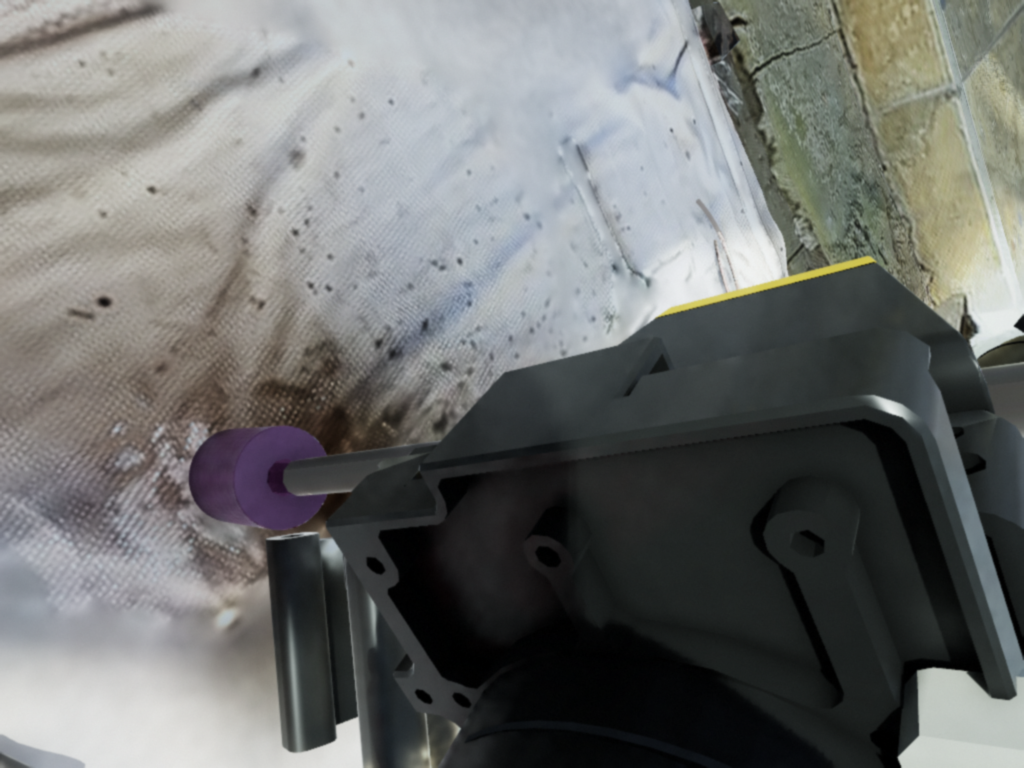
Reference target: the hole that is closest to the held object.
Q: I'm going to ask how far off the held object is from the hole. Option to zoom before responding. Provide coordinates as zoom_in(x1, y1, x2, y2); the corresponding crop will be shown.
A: zoom_in(230, 370, 400, 540)
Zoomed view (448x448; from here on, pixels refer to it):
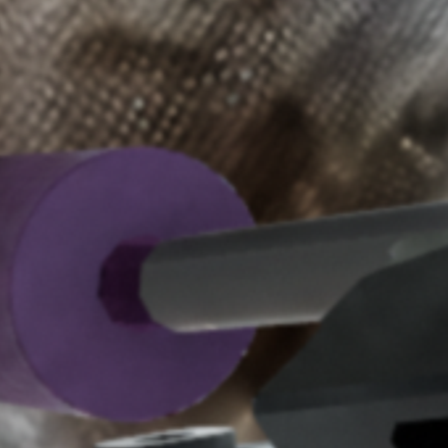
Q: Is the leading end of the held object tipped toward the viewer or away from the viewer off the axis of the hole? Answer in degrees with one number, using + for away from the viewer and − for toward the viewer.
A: -6
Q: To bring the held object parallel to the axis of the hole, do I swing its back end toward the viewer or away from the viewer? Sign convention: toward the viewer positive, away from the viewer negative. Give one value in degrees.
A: 6
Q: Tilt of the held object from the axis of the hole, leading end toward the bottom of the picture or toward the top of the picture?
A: Down
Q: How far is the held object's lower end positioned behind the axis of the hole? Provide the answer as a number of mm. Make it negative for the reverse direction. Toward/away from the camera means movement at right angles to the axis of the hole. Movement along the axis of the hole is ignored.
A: -2.9
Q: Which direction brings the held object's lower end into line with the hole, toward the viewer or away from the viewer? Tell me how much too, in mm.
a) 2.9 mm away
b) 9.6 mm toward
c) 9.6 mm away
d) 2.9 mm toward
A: a
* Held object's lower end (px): (173, 283)
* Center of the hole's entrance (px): (143, 283)
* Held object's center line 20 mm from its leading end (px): (268, 275)
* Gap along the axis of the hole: 14.3 mm
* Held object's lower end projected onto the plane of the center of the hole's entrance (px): (123, 281)
